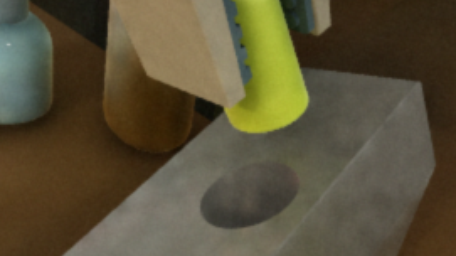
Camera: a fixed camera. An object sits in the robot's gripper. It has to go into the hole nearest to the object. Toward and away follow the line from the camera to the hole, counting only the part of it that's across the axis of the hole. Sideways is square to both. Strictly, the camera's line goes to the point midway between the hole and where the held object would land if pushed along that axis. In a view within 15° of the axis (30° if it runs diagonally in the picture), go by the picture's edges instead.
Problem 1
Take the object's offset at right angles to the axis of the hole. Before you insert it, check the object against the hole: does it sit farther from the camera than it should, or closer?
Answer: Farther

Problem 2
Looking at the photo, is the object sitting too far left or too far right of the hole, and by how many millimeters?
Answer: Too far right, 10.0 mm
